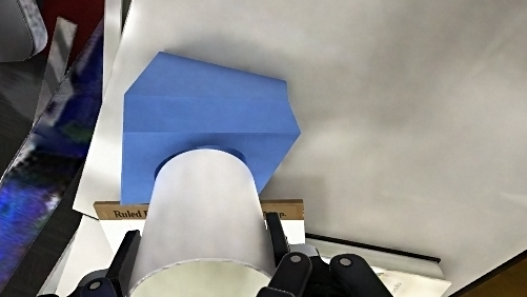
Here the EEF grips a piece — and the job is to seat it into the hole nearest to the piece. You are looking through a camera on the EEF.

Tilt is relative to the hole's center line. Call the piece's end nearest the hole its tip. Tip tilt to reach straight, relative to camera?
22° toward the camera.

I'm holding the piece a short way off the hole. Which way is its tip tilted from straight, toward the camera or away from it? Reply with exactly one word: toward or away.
away

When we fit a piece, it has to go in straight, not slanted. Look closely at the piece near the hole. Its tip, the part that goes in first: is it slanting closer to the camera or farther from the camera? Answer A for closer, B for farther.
B

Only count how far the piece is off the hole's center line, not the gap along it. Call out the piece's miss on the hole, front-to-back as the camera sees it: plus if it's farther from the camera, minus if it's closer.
-16 mm

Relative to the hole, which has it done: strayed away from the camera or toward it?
toward

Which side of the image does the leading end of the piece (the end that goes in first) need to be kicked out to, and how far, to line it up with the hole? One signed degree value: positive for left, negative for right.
6°

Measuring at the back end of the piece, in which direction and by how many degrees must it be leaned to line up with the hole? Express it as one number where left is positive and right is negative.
-6°

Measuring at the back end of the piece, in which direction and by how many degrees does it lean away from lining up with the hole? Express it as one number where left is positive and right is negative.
+6°
